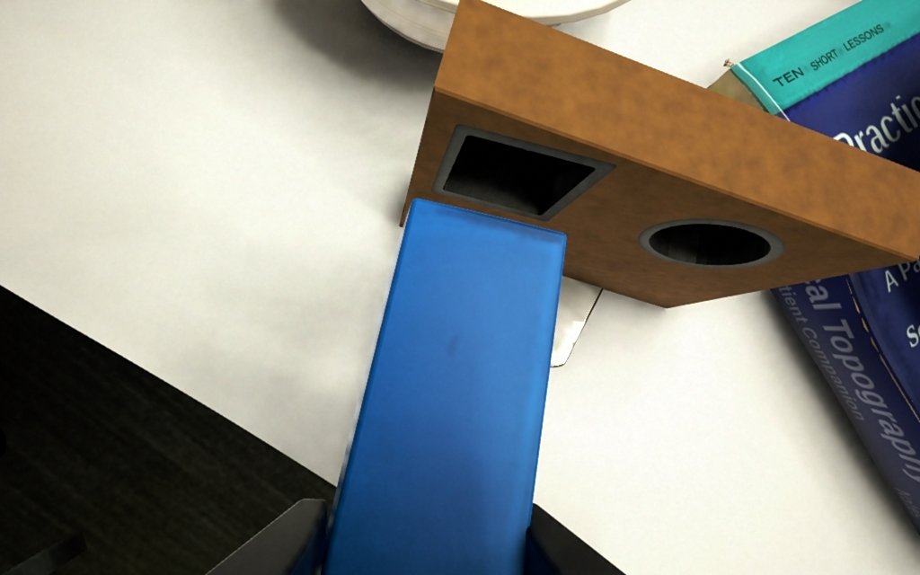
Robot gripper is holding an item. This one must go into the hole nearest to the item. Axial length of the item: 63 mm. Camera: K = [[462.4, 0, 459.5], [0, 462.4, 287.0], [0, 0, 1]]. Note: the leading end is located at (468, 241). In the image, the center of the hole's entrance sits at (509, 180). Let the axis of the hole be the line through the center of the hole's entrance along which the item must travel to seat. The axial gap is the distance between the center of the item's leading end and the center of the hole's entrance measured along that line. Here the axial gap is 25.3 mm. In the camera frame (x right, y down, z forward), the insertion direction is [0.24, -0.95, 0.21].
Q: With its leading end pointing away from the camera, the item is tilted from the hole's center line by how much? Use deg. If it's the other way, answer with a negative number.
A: +4.5
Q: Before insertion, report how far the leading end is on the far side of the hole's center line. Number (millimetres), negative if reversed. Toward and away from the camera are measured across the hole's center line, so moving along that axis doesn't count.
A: -18.8
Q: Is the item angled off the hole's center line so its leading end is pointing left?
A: Yes
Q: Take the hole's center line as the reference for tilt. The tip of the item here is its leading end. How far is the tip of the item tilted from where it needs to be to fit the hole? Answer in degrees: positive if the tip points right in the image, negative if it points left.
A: -2.8°
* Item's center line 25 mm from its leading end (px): (445, 356)
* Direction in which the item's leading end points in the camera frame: [0.19, -0.94, 0.29]
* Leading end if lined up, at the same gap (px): (487, 269)
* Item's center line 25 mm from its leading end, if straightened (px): (439, 355)
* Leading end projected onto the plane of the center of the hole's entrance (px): (495, 138)
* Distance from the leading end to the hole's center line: 19.7 mm
